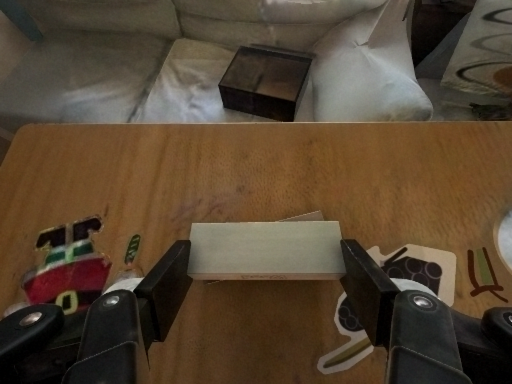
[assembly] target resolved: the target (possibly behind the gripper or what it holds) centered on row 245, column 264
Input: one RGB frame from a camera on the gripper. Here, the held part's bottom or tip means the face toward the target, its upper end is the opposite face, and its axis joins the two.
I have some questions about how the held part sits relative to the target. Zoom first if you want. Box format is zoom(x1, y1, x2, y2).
zoom(130, 104, 410, 384)
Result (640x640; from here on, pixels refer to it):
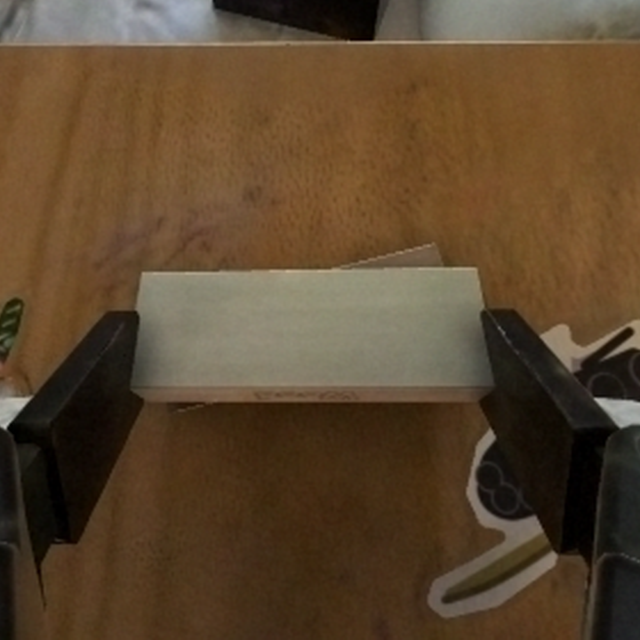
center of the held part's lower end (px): (308, 344)
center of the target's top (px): (307, 324)
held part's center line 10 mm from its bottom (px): (306, 331)
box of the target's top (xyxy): [151, 241, 470, 415]
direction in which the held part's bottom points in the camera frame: [0.07, 0.52, 0.85]
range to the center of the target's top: 12.9 cm
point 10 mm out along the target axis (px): (307, 319)

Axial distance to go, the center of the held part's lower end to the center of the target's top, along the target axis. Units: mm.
Hard to tell when looking along the axis: about 0 to 12 mm. A side view would help.
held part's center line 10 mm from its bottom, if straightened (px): (307, 341)
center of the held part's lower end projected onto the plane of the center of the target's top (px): (308, 346)
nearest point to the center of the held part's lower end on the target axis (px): (307, 321)

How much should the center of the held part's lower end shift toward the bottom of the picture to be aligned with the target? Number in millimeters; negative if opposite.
-5.3

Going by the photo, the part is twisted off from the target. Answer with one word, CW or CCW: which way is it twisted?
CW

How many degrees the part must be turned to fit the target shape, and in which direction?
14° counterclockwise

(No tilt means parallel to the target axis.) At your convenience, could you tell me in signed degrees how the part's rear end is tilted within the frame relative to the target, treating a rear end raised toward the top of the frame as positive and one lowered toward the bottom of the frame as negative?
+12°
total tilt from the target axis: 12°
